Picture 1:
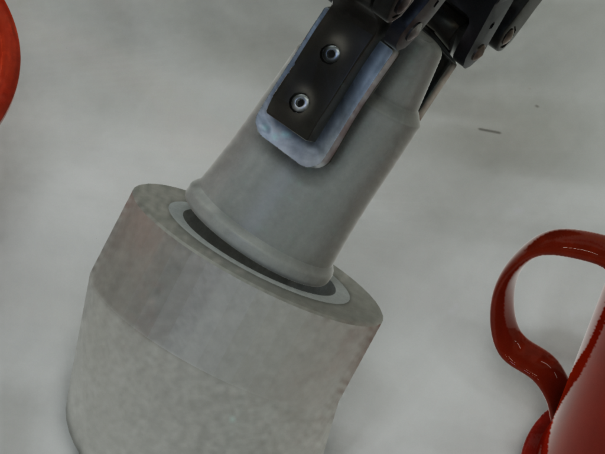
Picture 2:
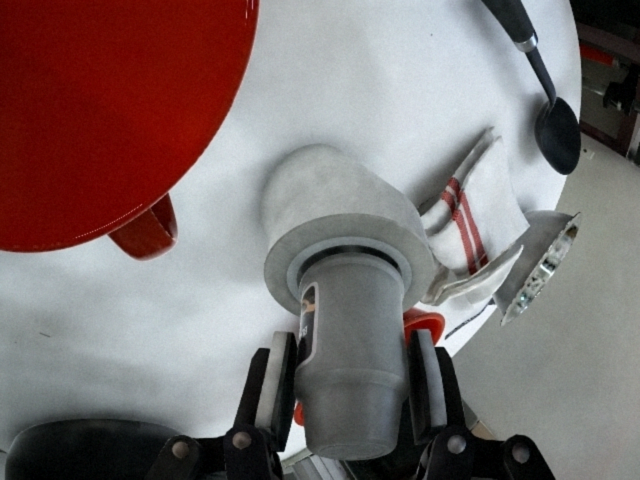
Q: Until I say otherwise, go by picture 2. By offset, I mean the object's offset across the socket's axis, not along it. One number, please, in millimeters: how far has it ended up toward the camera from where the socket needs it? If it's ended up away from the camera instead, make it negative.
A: -2.6 mm
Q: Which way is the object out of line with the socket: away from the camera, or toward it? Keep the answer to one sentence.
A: It is out of line away from the camera.
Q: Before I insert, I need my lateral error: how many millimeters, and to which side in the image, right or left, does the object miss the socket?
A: 0.8 mm, right
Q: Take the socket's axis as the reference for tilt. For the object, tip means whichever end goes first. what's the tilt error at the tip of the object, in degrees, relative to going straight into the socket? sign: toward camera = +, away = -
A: -6°
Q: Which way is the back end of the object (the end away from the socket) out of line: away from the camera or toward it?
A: Toward it
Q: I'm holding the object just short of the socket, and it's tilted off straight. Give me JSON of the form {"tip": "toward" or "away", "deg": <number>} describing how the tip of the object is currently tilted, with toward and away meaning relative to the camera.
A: {"tip": "away", "deg": 6}
